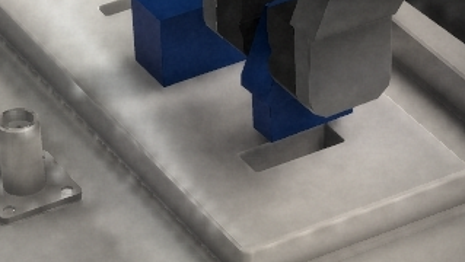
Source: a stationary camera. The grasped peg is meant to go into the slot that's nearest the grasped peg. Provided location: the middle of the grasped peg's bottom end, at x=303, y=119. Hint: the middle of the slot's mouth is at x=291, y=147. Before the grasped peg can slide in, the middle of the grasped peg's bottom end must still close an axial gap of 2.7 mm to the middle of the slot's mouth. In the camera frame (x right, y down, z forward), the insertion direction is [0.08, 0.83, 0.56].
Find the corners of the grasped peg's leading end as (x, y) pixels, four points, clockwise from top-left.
x=252, y=127, x=334, y=97, x=353, y=112, x=271, y=142

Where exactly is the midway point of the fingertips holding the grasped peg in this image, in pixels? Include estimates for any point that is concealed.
x=295, y=70

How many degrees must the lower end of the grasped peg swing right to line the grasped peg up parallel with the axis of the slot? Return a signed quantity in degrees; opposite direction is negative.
0

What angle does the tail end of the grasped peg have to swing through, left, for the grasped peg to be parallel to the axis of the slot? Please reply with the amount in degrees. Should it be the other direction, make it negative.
0

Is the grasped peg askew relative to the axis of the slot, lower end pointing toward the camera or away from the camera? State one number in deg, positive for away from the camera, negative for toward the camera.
-1

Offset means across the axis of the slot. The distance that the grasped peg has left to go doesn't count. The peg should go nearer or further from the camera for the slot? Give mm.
Nearer, 5.2 mm.

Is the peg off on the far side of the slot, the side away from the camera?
Yes

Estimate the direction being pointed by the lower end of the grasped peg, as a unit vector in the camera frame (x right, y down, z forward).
[0.07, 0.83, 0.55]

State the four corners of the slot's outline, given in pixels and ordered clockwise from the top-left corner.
x=236, y=153, x=324, y=122, x=345, y=140, x=256, y=172

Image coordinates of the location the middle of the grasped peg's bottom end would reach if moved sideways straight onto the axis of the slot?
x=290, y=135

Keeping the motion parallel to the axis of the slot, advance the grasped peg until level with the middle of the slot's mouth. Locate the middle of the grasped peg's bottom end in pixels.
x=303, y=131

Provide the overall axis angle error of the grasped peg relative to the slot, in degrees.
1
